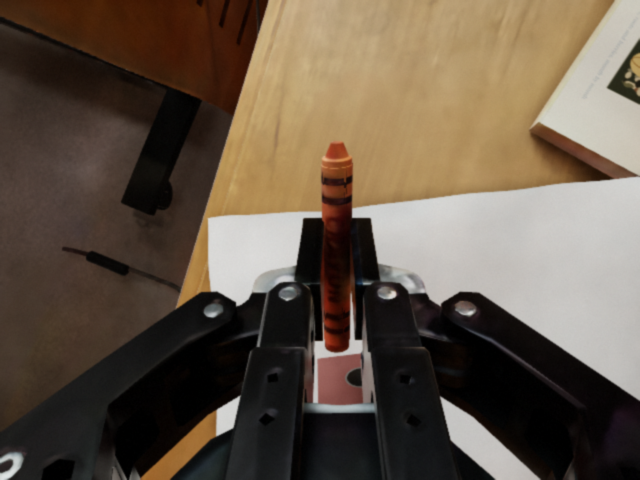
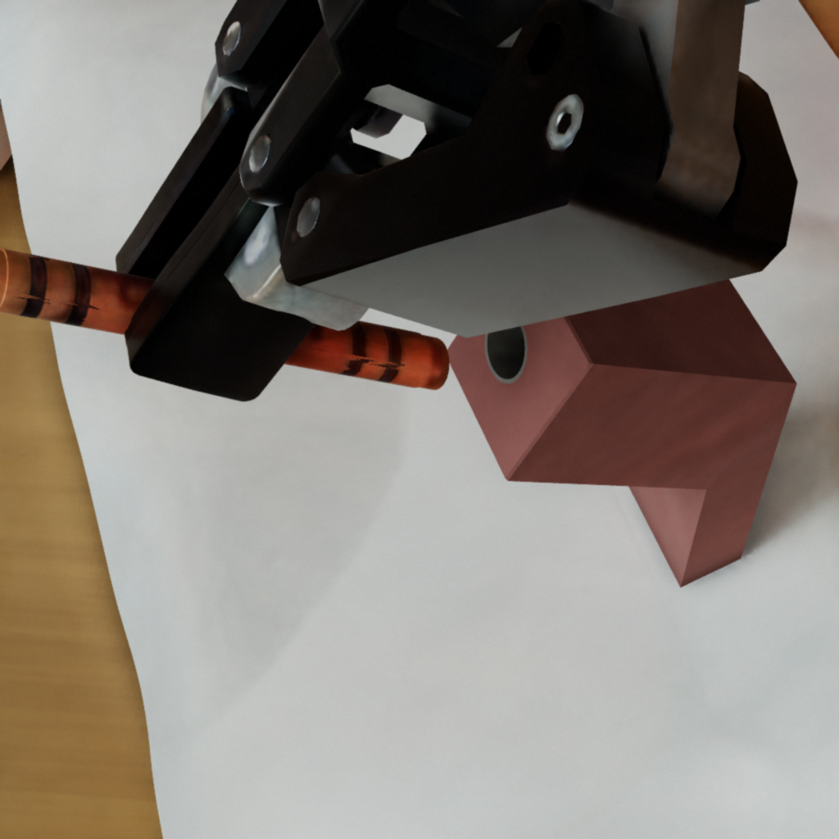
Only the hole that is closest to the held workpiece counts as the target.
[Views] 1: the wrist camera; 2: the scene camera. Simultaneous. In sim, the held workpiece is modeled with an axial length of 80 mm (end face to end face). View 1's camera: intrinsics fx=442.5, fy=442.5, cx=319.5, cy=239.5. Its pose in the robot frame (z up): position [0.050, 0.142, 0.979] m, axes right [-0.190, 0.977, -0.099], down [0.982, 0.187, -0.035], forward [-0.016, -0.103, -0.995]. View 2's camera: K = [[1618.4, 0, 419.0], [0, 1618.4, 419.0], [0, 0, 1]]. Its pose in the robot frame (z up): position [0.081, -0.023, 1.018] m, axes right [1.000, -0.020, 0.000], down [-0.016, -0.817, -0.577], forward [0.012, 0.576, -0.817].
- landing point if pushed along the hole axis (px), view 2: (528, 372)
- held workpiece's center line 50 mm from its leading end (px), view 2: (152, 309)
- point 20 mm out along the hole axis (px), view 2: (410, 336)
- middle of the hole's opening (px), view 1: (362, 376)
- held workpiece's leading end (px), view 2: (438, 364)
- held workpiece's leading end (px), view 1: (337, 346)
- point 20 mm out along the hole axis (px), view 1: (357, 338)
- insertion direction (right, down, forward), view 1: [0.14, 0.89, 0.44]
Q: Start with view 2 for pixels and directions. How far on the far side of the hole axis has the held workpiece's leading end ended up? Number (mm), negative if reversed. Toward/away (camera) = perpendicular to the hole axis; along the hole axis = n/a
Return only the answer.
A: -7
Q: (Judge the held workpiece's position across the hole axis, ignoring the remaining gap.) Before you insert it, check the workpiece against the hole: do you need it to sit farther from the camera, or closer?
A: Farther
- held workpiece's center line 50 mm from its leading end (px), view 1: (336, 231)
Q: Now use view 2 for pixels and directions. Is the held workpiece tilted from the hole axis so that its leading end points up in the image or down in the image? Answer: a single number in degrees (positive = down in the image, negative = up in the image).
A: +5
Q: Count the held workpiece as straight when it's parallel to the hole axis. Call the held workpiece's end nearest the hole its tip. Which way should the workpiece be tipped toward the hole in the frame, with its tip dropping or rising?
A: rising
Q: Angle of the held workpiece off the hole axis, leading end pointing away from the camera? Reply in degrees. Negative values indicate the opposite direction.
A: -5
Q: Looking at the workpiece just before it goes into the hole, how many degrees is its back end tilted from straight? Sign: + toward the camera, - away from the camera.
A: -5°
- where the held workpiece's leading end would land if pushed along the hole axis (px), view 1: (342, 382)
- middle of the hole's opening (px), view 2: (505, 346)
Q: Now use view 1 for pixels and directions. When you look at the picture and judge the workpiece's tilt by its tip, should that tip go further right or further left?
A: The tip should go further right.
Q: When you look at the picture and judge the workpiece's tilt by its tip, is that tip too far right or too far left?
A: The tip is too far left.
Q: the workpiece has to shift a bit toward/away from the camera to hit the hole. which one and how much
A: away, 2 mm
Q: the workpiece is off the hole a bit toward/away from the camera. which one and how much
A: toward, 2 mm
